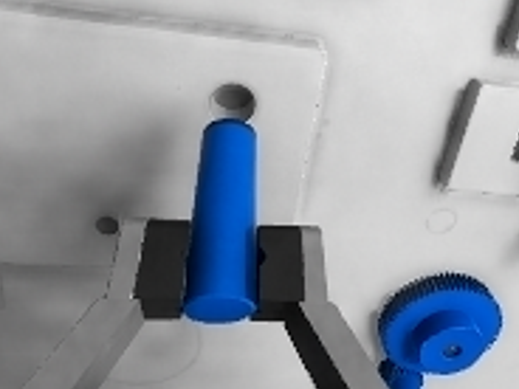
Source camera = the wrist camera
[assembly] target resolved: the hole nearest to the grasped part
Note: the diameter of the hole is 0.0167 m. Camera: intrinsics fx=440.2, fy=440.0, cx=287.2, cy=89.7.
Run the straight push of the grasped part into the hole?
Not yet. Swing the grasped part's back end 21 degrees to the near side, pivoting on its leading end. Shift the grasped part 5 mm to the far side. Then guide it straight in.
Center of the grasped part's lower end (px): (229, 135)
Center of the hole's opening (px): (232, 105)
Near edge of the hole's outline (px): (233, 83)
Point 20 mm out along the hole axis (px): (230, 130)
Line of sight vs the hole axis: 25 degrees
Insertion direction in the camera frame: [-0.09, -0.39, 0.92]
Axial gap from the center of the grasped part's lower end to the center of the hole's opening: 32 mm
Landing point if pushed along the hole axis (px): (232, 93)
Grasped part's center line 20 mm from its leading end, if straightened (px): (227, 173)
